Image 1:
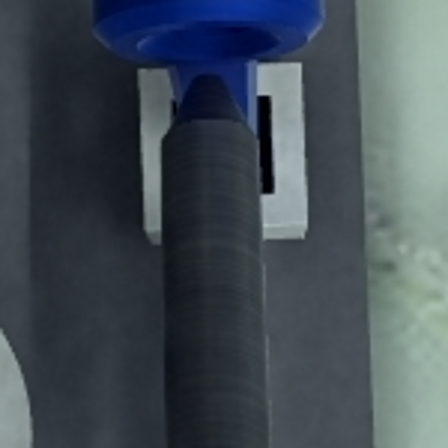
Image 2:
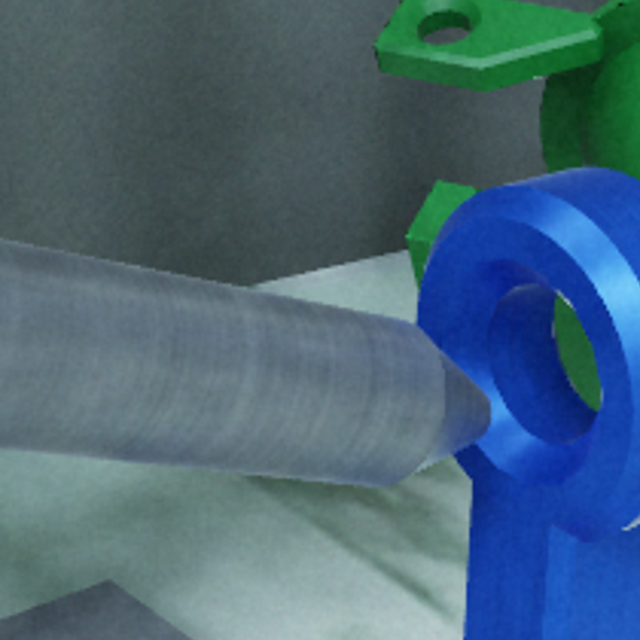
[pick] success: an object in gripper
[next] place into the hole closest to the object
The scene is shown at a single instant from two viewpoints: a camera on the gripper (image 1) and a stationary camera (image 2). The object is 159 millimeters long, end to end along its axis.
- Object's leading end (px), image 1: [207, 81]
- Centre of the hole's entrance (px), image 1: [209, 43]
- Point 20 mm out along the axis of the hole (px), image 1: [215, 208]
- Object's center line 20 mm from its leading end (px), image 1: [211, 223]
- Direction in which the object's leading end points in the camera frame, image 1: [-0.02, -0.92, 0.40]
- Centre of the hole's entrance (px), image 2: [518, 373]
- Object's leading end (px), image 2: [473, 415]
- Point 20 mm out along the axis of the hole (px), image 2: [300, 447]
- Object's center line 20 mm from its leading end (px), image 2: [266, 384]
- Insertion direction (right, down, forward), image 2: [0.66, -0.23, 0.71]
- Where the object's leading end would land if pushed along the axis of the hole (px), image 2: [513, 401]
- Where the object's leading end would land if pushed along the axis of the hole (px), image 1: [206, 48]
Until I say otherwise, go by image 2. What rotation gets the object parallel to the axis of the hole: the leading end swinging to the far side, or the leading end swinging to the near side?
Near side
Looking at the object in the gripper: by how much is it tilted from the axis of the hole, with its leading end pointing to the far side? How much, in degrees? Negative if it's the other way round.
13
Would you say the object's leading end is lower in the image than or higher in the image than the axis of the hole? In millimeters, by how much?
1.9 mm lower
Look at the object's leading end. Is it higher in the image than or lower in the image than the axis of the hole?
Lower
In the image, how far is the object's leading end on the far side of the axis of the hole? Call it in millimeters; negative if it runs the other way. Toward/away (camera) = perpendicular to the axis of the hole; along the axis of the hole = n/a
1.7
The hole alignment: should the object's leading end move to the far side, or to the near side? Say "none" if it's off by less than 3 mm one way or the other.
none
